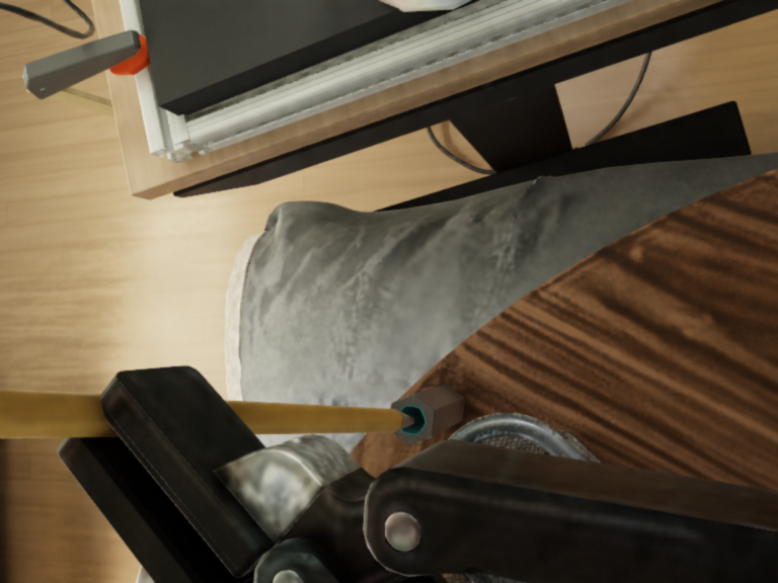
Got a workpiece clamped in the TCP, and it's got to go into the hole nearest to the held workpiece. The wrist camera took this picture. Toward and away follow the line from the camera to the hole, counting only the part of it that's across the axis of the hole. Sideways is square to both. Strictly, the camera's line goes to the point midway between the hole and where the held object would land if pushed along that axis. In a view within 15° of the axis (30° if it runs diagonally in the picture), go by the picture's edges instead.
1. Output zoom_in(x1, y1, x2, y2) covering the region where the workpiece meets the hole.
zoom_in(380, 380, 490, 490)
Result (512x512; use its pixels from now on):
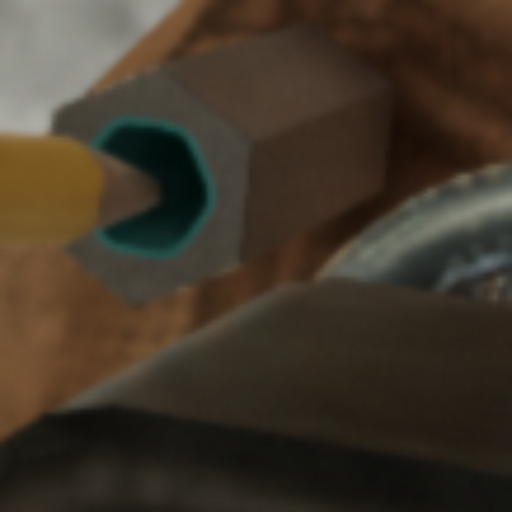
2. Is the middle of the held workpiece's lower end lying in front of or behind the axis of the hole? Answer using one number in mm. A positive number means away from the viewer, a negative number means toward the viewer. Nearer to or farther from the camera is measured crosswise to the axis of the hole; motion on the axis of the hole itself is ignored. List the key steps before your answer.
Leading end at (165, 192), hole at (145, 187)
Gap along the axis ≈ 3.4 mm
Pushed straight in, it lands at (178, 186)
Its miss has a component of 31.7 px toward the viewer
Scale that way ≈ 13.15 px/mm
Offset = 31.7 / 13.15 = 2.4 mm
So: -2.4
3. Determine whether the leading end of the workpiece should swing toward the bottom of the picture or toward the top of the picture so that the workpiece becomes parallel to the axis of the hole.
up
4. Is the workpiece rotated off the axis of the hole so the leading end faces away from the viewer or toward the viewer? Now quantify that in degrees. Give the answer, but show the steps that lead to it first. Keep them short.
Leading end at (165, 192)
20 mm back along its center line: (38, 189)
If it were straight, that would be at (75, 229)
The difference has a component of 21.6 px away from the viewer
At about 14.39 px/mm, that's 21.6 / 14.39 = 1.5 mm
Its rear end leans asin(1.5 / 20) = 4° that way, so its leading end points toward the viewer
So: toward, 4°
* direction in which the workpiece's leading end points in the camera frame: [0.45, 0.17, 0.88]
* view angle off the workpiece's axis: 25°
